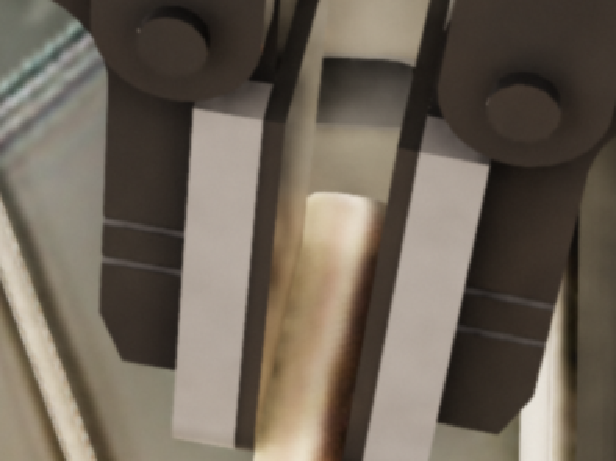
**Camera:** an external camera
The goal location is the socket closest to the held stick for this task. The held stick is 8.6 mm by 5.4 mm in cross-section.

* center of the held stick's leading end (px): (352,211)
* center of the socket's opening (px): (356,92)
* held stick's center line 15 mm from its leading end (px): (322,345)
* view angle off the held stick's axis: 49°
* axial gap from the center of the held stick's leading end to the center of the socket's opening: 15.7 mm
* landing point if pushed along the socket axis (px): (359,78)

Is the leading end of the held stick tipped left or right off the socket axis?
right

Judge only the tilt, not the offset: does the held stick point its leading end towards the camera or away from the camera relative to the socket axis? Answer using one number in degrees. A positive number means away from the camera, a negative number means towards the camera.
+1

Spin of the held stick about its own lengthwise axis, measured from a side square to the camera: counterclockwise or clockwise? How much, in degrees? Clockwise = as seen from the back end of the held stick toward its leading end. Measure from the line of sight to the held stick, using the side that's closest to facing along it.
5° counterclockwise

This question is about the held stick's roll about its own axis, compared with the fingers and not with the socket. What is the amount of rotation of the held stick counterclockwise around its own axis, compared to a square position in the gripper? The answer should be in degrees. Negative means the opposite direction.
+2

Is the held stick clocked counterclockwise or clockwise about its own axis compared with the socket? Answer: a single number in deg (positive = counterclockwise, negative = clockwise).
-1

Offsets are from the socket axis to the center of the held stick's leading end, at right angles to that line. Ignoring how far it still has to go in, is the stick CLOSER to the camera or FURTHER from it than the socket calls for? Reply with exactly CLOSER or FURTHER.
CLOSER
